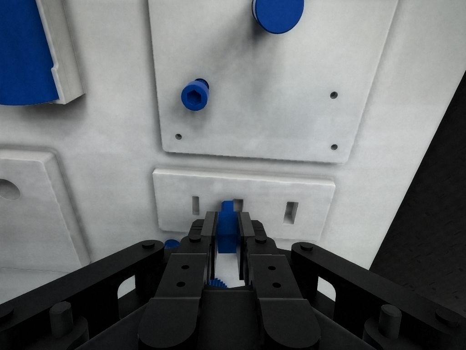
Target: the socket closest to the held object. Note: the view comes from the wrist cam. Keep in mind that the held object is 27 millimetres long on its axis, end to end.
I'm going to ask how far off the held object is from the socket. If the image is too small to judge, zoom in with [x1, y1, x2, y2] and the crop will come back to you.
[140, 180, 240, 280]
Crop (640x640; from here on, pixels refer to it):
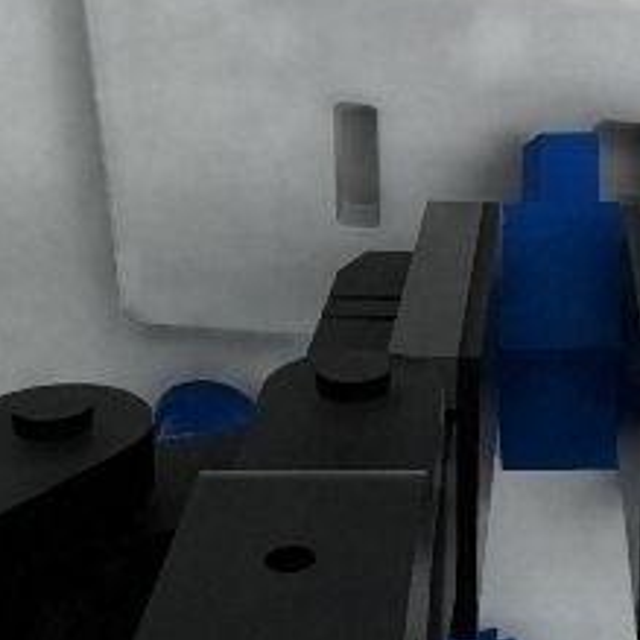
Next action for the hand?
Swing the held object's rear end 4° left and 12° closer to the camera, pivoting on its leading end. Move the held object 5.4 mm right and 3.0 mm farther from the camera. Then push it straight in.
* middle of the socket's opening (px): [612, 192]
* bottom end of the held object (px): [561, 184]
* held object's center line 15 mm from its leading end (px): [560, 306]
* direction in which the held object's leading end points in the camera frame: [-0.01, -0.70, 0.71]
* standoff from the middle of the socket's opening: 3.0 mm
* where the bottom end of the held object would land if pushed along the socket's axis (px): [563, 166]
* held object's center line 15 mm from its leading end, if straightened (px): [552, 283]
